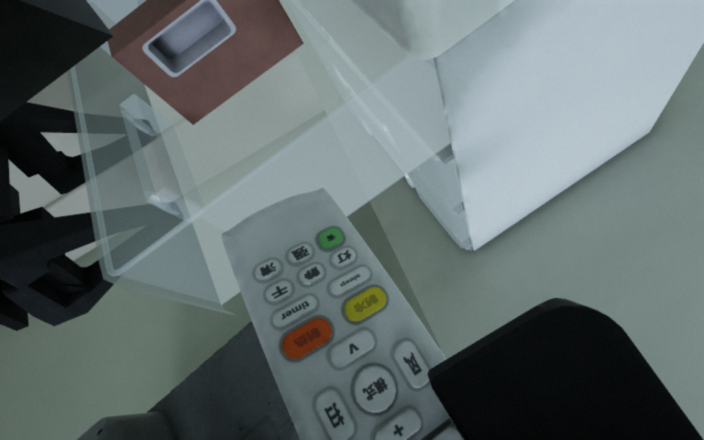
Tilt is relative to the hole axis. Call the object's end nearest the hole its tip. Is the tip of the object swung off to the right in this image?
No.

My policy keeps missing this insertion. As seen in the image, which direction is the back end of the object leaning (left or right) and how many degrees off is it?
Right, 3 degrees

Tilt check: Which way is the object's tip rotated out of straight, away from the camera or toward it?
The tip is rotated 14° toward the camera.

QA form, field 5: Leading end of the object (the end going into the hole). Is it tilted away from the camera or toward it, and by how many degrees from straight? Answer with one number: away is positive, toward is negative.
-14°

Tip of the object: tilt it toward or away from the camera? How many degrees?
Away, 14°

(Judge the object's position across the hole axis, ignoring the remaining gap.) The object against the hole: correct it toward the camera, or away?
away

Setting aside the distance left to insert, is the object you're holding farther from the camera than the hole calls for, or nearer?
Nearer

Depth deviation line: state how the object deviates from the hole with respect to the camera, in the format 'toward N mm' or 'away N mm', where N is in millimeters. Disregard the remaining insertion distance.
toward 5.2 mm

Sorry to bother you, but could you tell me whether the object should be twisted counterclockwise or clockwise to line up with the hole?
Counterclockwise

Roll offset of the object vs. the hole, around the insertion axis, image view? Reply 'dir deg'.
cw 24
